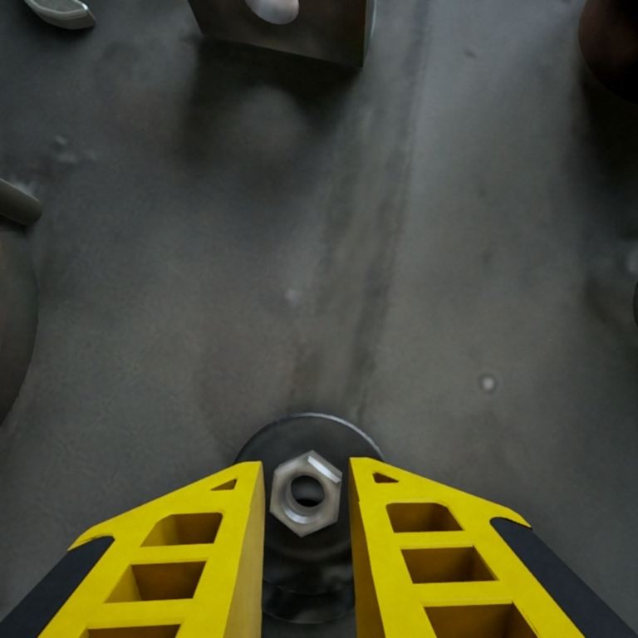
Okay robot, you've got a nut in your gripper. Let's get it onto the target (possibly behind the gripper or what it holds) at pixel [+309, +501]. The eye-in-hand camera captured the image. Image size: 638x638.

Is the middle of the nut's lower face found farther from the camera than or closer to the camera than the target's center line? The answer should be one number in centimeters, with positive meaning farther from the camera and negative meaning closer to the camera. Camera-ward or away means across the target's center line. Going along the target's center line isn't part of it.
-0.47

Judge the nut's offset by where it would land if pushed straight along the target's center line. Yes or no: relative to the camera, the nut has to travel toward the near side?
No

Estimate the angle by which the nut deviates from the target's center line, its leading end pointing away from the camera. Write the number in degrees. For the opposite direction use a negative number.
-1
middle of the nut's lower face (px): (308, 487)
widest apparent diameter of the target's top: 183 px
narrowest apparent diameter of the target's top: 172 px
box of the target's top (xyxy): [224, 413, 396, 595]
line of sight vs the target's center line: 17°
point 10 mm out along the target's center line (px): (305, 515)
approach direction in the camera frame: [0.07, 0.13, 0.99]
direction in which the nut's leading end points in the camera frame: [0.10, 0.13, 0.99]
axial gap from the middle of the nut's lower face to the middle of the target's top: 0.52 cm
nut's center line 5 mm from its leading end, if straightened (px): (306, 493)
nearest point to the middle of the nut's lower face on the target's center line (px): (307, 508)
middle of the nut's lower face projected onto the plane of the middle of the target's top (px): (310, 481)
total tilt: 2°
